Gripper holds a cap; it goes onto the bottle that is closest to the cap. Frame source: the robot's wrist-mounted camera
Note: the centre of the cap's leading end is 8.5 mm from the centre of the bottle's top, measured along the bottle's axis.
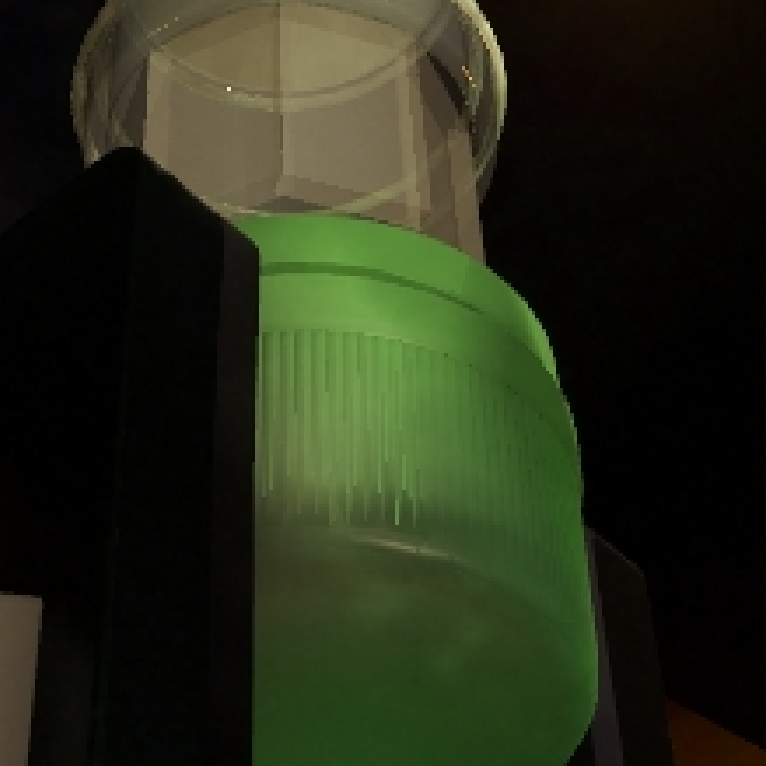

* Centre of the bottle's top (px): [293, 323]
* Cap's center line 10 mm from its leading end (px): [302, 562]
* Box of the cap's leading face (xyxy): [46, 212, 558, 555]
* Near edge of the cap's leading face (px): [296, 211]
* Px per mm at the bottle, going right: 18.9
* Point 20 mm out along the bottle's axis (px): [299, 627]
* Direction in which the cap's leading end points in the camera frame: [0.02, -0.74, 0.68]
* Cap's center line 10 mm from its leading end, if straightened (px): [304, 559]
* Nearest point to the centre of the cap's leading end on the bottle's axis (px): [295, 441]
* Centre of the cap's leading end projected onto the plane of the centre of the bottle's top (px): [297, 281]
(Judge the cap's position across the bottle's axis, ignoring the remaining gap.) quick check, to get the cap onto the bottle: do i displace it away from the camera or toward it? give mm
away from the camera, 3.1 mm
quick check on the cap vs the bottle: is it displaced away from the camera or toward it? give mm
toward the camera, 3.1 mm
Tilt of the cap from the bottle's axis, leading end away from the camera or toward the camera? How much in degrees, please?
Toward, 1°
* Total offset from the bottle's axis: 3.1 mm
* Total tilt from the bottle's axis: 1°
